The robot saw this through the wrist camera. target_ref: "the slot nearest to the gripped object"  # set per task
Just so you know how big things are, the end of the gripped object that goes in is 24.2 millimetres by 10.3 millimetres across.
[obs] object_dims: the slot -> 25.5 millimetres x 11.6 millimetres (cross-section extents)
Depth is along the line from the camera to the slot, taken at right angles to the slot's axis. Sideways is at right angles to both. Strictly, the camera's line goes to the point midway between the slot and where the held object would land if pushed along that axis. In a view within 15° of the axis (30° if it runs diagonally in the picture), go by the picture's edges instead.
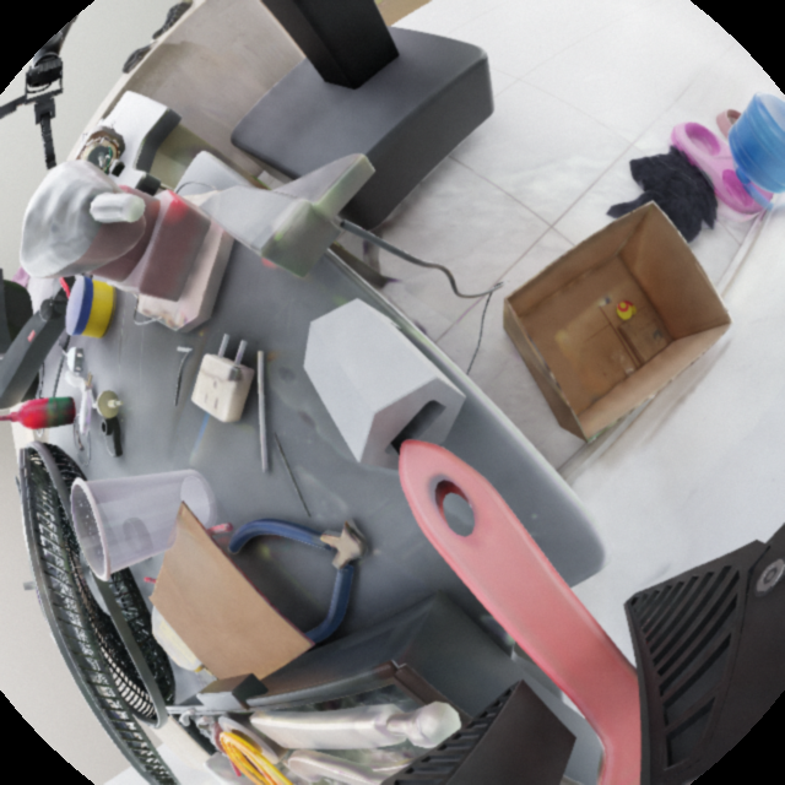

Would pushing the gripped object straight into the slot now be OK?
Not yet. Swing the gripped object's tail end 4° to the far side, pivoting on its leading end. Roll it 23° counterclockwise, as seen from its tail end. Shift the gripped object 5.6 mm right. Then guide it straight in.
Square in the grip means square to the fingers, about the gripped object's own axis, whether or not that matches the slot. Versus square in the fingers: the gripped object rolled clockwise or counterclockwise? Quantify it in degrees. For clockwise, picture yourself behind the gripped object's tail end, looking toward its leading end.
clockwise, 22°
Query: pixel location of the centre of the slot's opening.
[415, 429]
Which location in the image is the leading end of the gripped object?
[407, 446]
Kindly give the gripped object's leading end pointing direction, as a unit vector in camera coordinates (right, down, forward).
[-0.49, -0.56, 0.67]
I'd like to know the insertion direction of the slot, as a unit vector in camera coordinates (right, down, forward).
[-0.49, -0.61, 0.62]
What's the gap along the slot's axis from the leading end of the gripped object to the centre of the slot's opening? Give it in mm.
3.2 mm
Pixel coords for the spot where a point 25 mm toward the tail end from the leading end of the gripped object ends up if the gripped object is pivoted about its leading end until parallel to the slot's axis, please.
[448, 501]
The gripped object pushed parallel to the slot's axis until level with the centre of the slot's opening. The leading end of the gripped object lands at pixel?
[402, 439]
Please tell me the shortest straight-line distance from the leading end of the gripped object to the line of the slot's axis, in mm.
5.6 mm
